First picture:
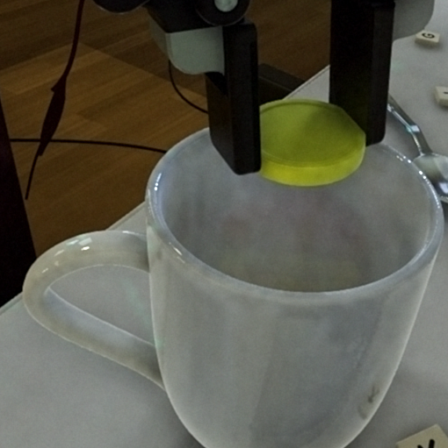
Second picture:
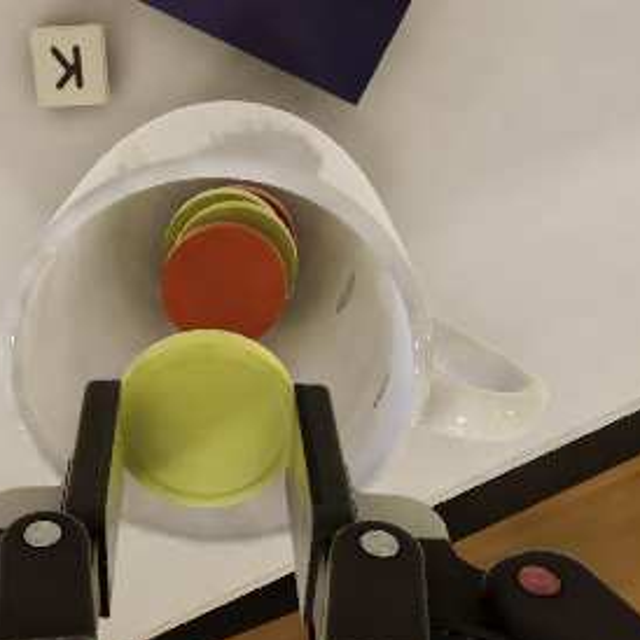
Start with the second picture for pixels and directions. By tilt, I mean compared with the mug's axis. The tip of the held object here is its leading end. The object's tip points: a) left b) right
a
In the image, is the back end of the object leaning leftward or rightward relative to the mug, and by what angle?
Rightward, 4°
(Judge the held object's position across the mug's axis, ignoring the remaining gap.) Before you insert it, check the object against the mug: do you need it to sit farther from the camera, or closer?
Closer
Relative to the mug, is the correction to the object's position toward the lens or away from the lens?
Toward the lens
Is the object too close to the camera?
No.
